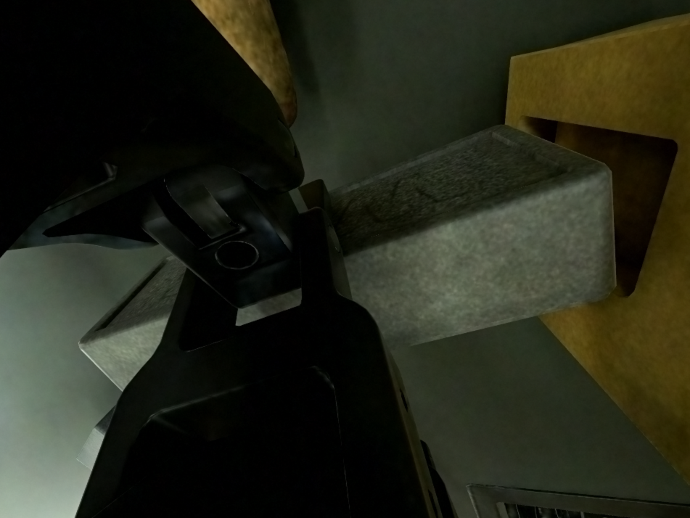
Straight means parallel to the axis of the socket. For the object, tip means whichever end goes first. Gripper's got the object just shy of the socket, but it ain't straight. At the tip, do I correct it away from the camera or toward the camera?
Away
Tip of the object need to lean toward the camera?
No
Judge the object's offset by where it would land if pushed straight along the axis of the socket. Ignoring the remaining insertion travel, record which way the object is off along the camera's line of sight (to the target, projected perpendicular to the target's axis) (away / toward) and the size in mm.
Toward, 5.9 mm
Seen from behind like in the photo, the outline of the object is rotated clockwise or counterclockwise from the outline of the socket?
clockwise
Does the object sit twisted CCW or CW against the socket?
It sits twisted 2° CW.
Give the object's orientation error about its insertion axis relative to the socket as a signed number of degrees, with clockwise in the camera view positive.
2°
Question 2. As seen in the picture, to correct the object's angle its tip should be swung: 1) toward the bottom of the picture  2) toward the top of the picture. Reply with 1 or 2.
1
